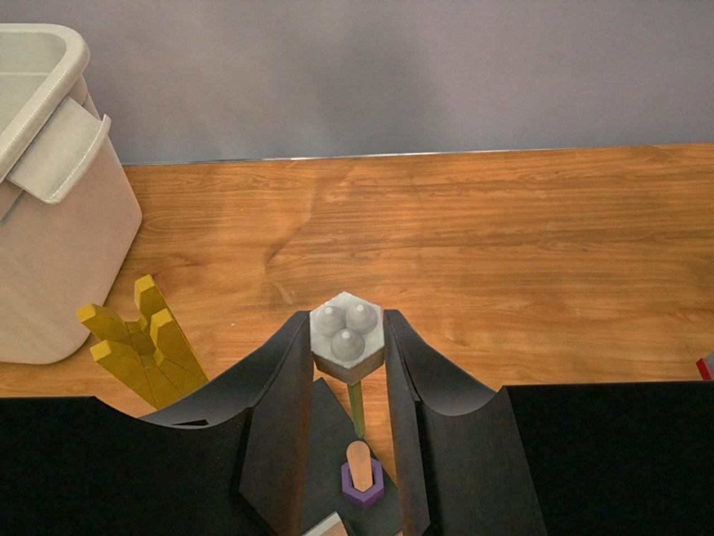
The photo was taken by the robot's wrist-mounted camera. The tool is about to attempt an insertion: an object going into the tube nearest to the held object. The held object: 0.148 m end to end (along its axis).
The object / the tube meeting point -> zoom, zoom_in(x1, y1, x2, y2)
zoom_in(300, 390, 400, 490)
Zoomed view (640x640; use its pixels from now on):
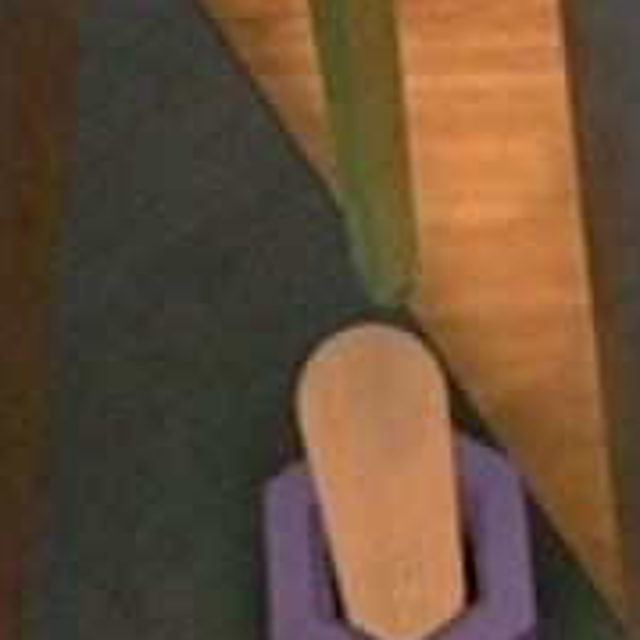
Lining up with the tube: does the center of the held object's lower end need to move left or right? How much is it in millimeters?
2.8 mm left
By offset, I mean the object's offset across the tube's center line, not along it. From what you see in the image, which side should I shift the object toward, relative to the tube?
The left
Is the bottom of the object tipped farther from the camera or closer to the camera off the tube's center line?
farther
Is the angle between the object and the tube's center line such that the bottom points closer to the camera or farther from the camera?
farther
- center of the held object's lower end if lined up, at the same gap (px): (358, 313)
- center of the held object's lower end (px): (389, 280)
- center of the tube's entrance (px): (372, 399)
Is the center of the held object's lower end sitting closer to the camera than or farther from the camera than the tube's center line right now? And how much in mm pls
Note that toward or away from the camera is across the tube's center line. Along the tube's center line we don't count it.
2.2 mm farther
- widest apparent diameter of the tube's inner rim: 128 px
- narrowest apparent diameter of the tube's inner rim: 122 px
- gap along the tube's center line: 24.0 mm
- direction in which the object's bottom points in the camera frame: [0.03, 0.49, 0.87]
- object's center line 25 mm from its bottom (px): (380, 213)
